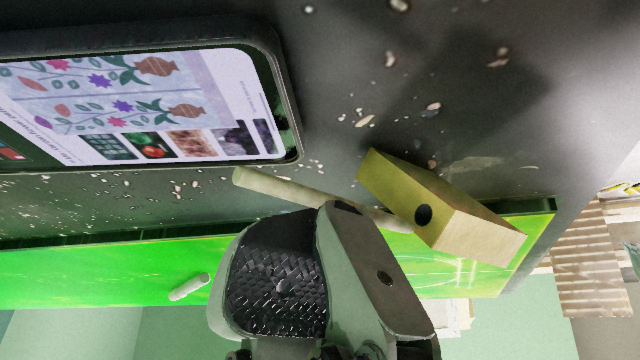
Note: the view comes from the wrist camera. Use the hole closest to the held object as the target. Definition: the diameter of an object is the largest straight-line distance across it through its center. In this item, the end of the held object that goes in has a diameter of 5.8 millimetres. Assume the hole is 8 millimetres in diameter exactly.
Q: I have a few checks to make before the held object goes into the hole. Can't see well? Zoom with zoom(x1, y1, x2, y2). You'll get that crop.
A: zoom(350, 190, 450, 290)
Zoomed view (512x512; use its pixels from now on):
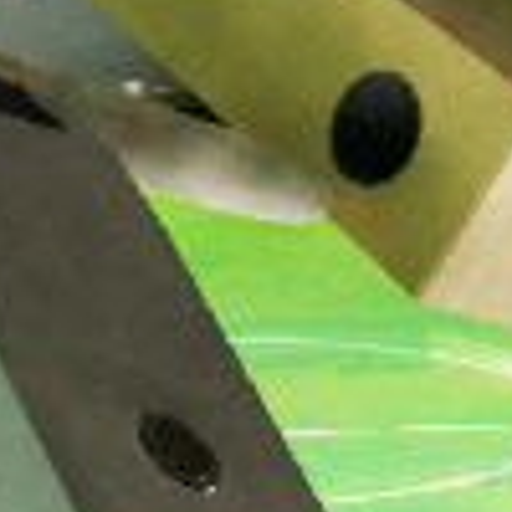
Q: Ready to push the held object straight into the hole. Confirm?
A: No. Move the held object 6.1 mm toward the top of the picture and 1.5 mm nearer to the camera. Then guide it straight in.
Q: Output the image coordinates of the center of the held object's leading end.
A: (321, 199)
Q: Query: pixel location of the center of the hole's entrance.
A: (375, 128)
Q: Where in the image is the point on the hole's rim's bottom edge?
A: (358, 182)
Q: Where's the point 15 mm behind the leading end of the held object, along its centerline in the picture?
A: (171, 153)
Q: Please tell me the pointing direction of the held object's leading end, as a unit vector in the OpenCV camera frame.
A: [0.81, 0.28, 0.52]
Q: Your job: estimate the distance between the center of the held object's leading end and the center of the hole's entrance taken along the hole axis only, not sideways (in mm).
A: 1.6
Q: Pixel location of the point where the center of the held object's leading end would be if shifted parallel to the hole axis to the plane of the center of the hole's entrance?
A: (335, 203)
